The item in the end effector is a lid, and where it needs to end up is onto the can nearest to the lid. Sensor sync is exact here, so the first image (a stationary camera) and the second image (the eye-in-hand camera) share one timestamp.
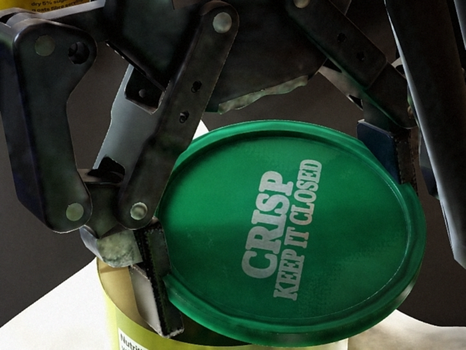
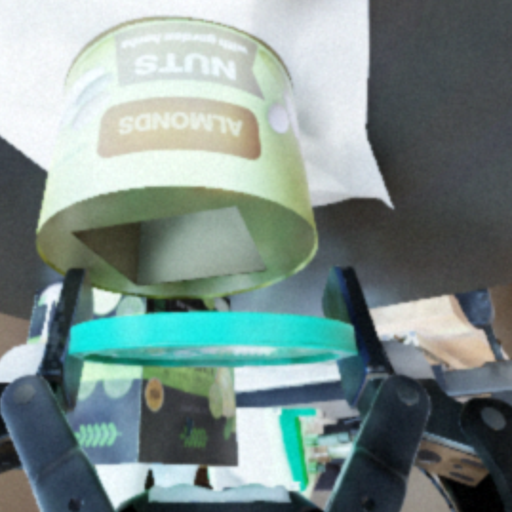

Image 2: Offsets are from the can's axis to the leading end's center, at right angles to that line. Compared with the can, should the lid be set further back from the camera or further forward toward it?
Further forward
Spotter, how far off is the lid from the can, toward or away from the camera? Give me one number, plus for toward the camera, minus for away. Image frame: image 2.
-19.3 mm
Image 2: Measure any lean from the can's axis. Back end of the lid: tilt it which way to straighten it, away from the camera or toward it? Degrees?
Toward the camera, 7°
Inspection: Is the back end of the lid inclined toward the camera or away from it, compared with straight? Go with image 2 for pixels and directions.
The back end is inclined 7° away from the camera.
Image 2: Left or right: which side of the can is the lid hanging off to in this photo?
right
